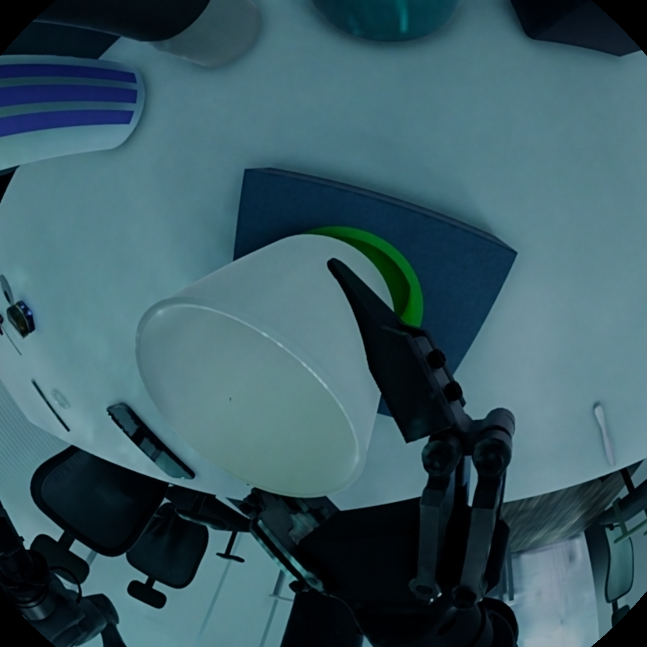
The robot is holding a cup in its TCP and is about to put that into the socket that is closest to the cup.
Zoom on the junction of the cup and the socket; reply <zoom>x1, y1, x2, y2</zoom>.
<zoom>100, 90, 480, 470</zoom>
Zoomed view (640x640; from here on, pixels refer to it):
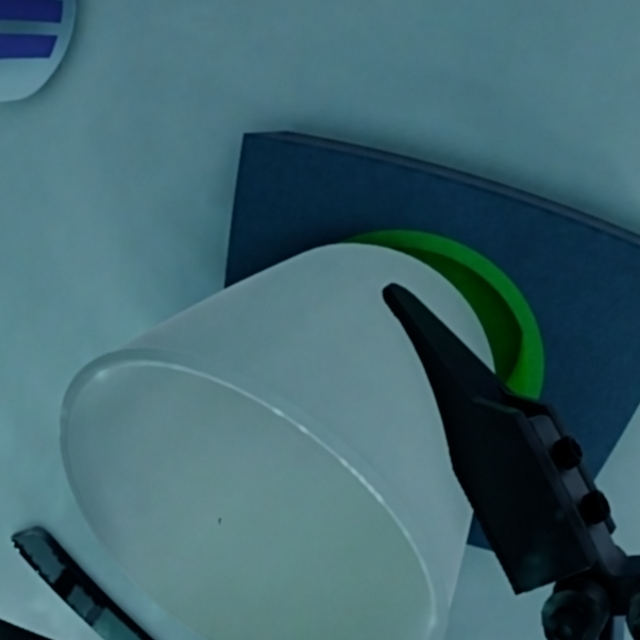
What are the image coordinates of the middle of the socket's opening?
[401, 370]
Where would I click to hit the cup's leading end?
[366, 368]
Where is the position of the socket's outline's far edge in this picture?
[362, 458]
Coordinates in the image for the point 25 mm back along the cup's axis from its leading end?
[332, 412]
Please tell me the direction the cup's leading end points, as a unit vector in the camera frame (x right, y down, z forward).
[0.32, -0.48, 0.82]
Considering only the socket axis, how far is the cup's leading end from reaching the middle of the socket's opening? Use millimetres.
11.5 mm
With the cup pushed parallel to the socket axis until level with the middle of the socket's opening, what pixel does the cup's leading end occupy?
[374, 352]
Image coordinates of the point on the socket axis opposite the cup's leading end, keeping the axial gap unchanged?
[395, 388]
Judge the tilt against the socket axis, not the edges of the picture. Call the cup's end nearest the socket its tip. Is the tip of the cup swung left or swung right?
It's swung right.
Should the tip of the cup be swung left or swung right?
It should be swung left.
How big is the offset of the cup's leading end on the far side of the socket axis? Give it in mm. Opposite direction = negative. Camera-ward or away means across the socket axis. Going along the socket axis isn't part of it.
-2.4
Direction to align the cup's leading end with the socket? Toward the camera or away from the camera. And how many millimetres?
2.4 mm away
